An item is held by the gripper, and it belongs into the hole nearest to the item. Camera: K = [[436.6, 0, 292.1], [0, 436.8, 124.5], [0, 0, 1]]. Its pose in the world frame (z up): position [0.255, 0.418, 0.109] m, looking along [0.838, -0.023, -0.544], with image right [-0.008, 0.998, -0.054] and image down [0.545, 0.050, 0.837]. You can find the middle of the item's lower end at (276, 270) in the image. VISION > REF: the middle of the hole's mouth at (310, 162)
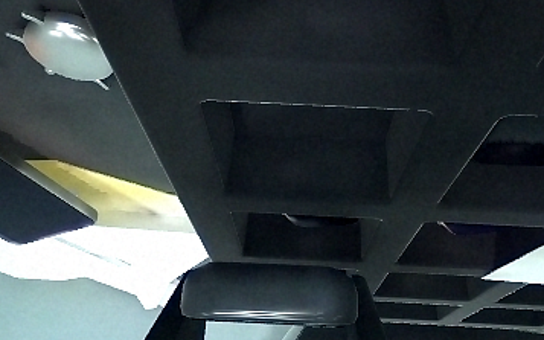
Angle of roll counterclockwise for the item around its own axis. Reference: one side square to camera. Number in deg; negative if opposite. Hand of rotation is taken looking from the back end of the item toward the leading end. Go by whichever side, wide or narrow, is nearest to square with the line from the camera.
5
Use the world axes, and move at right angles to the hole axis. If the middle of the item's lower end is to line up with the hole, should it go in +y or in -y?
+y
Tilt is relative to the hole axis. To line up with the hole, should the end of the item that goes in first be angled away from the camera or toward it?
away
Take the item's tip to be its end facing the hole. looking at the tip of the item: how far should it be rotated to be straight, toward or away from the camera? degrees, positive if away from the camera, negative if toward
+10°
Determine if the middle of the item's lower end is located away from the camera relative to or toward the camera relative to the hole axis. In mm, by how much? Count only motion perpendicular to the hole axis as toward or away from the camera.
toward, 10.5 mm
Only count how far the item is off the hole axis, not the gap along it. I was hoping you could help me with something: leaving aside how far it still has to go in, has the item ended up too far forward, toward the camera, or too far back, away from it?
forward
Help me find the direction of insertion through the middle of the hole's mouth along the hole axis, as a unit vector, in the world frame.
[0.00, 0.00, -1.00]
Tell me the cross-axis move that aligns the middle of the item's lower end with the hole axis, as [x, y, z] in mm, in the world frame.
[10.6, 7.6, 0.0]
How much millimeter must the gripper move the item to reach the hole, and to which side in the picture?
7.7 mm to the right
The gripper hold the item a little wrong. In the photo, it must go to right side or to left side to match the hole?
Right side
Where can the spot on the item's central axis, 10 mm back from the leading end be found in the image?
(273, 314)
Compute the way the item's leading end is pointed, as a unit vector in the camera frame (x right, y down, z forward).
[0.04, -0.92, 0.39]
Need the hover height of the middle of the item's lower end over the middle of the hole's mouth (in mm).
36.0 mm
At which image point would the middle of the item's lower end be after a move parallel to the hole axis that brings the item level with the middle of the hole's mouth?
(285, 143)
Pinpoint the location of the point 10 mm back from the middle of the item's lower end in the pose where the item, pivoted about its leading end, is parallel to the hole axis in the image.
(272, 314)
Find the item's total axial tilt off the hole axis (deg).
10°
